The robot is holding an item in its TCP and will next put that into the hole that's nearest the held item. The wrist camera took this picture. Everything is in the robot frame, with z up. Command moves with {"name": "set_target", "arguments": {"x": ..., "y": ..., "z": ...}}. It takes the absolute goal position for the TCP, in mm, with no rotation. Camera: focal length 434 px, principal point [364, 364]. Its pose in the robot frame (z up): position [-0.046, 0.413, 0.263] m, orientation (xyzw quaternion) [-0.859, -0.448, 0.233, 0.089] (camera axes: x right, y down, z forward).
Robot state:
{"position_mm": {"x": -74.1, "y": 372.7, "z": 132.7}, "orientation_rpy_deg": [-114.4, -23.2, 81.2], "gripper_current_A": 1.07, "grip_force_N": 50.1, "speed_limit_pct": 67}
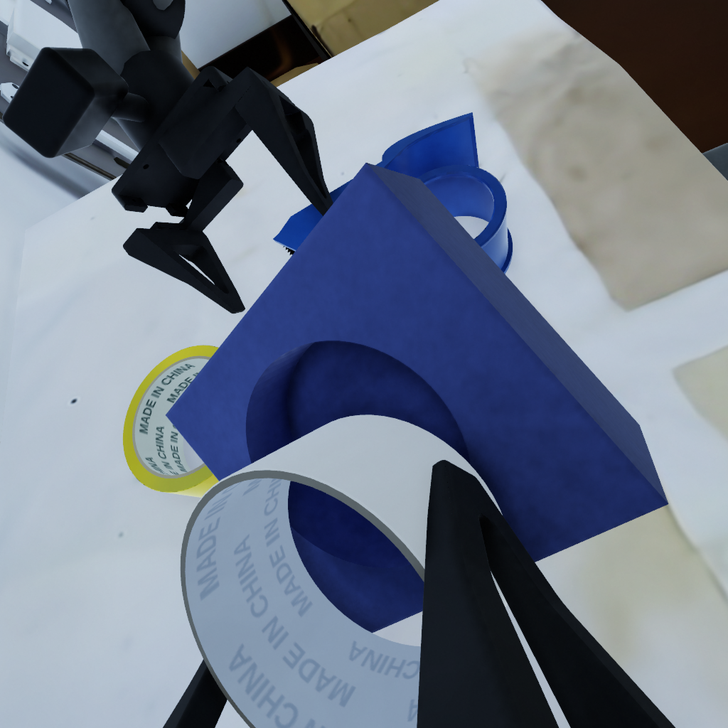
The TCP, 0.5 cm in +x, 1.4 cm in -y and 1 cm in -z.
{"name": "set_target", "arguments": {"x": -69.1, "y": 358.7, "z": 122.7}}

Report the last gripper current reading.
1.07 A

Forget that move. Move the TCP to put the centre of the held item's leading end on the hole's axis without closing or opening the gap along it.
{"name": "set_target", "arguments": {"x": -96.6, "y": 373.6, "z": 145.3}}
